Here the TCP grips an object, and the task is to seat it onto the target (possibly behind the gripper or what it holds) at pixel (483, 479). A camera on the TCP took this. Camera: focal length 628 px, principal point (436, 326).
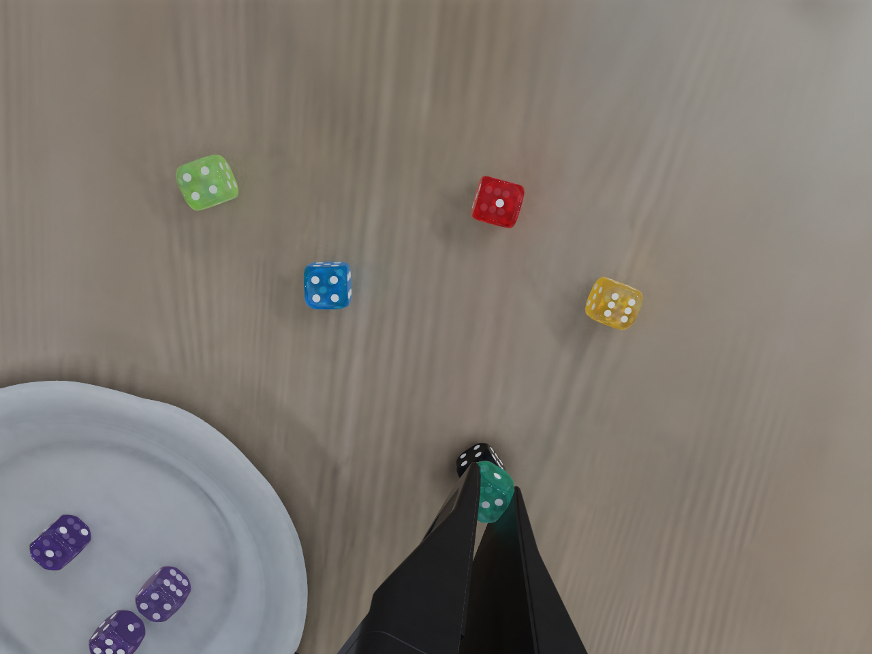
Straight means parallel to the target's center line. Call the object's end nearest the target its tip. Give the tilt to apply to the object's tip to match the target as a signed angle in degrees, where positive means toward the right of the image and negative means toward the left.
-6°
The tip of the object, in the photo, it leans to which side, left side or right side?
right
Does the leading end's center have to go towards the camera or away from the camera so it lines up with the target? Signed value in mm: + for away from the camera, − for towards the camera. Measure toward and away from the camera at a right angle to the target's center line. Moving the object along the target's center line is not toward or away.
4.9
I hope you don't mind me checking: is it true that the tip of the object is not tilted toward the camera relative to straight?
No
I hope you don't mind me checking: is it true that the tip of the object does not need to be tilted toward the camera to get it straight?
Yes
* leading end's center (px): (485, 479)
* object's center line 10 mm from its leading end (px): (485, 497)
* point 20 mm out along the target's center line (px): (488, 509)
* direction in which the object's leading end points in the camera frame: [0.07, -0.34, 0.94]
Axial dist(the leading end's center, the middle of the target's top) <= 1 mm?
no
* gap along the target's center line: 9.4 mm
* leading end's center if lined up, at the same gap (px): (485, 492)
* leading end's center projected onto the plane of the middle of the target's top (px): (483, 466)
